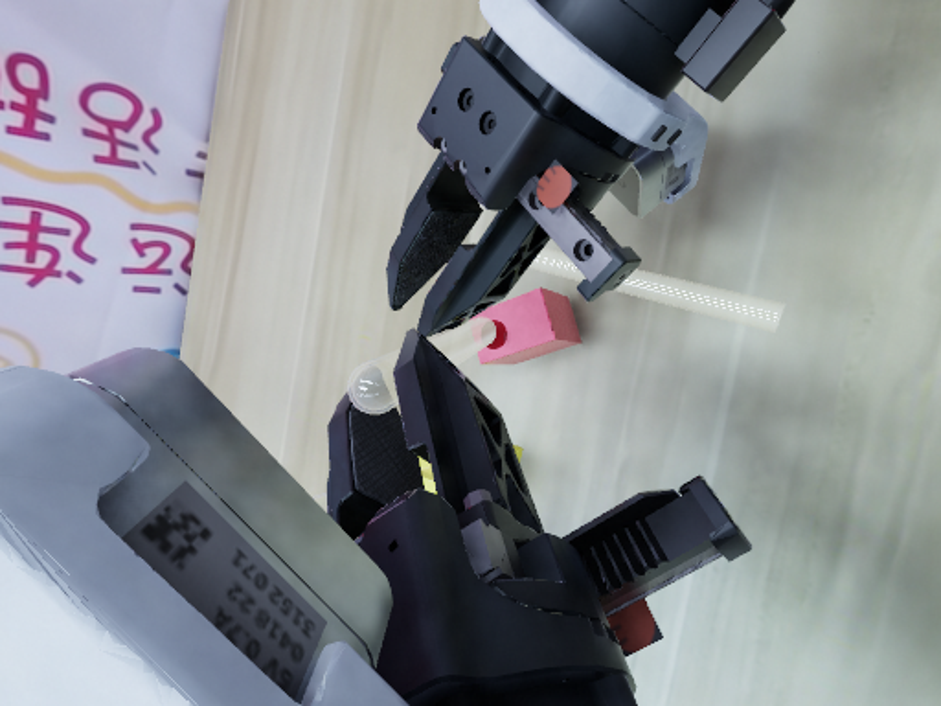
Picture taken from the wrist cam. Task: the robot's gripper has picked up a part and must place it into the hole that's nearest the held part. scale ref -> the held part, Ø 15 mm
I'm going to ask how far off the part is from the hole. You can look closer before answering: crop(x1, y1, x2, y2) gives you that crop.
crop(390, 190, 580, 380)
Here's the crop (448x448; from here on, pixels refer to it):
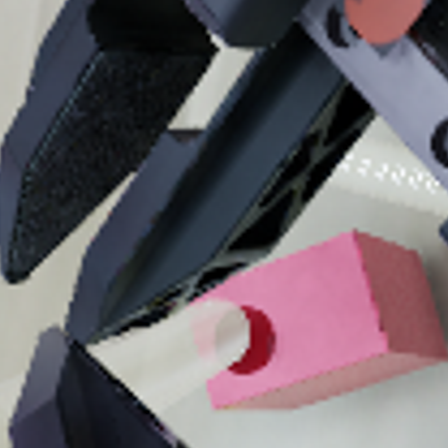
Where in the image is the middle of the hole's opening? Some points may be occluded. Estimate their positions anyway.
(244, 340)
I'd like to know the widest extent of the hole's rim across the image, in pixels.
69 px
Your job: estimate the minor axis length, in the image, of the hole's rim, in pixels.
62 px
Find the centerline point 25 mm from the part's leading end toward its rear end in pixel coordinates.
(193, 345)
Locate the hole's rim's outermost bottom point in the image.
(240, 375)
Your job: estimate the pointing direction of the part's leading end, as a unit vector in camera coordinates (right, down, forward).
[0.21, -0.14, 0.97]
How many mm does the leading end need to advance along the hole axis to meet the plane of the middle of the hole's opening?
18.2 mm
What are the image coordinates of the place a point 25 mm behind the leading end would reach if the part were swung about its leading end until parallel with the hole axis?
(159, 326)
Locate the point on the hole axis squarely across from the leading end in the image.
(207, 336)
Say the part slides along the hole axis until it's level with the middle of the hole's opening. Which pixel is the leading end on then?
(253, 337)
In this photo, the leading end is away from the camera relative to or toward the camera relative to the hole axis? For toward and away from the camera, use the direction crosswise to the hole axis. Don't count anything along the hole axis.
Toward
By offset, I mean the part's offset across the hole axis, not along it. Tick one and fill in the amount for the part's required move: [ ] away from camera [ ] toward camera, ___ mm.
Away from camera, 2.2 mm
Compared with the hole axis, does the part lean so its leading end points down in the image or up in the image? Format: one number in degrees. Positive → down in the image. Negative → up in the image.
-7
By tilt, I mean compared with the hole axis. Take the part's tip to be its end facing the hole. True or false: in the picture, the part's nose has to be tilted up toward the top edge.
False
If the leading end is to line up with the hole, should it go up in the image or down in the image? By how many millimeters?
Down, 0.9 mm
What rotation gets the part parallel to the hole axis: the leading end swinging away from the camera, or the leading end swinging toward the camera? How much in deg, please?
Toward, 18 degrees
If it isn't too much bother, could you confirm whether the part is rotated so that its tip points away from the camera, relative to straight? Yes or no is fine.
Yes
